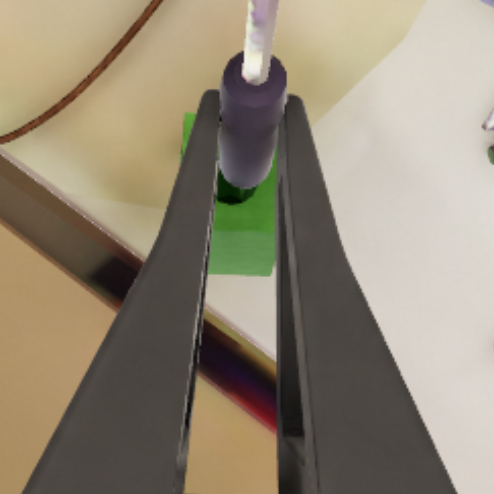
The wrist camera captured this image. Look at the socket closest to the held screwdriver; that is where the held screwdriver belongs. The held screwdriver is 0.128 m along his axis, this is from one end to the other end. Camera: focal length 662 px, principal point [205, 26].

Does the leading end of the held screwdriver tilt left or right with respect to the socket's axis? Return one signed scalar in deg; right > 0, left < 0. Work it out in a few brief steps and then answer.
Leading end at [244, 167]
50 mm back along its center line: [254, 82]
If it were straight, that would be at [256, 61]
The difference has a component of 0.2 px left
At about 5.23 px/mm, that's 0.2 / 5.23 = 0.0 mm
Its rear end leans asin(0.0 / 50) = 0° that way
=> 0
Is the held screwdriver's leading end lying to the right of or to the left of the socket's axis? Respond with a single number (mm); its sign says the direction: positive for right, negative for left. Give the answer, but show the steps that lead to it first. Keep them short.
Leading end at [244, 167], socket at [231, 178]
Gap along the axis ≈ 6.7 mm
Pushed straight in, it lands at [243, 177]
Its miss has a component of 11.6 px right
Scale that way ≈ 3.81 px/mm
Offset = 11.6 / 3.81 = 3.0 mm
=> 3.0
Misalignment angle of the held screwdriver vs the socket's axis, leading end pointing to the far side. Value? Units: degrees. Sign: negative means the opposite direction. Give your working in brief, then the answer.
If it were straight, the held screwdriver would be seen about 24° from end-on
It's seen about 19° from end-on
Its rear end leans 24 - 19 = 5° to the near side, so its leading end points to the far side
=> 5
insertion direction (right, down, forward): [0.00, 0.58, 0.81]
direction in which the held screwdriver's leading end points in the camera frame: [0.01, 0.51, 0.86]
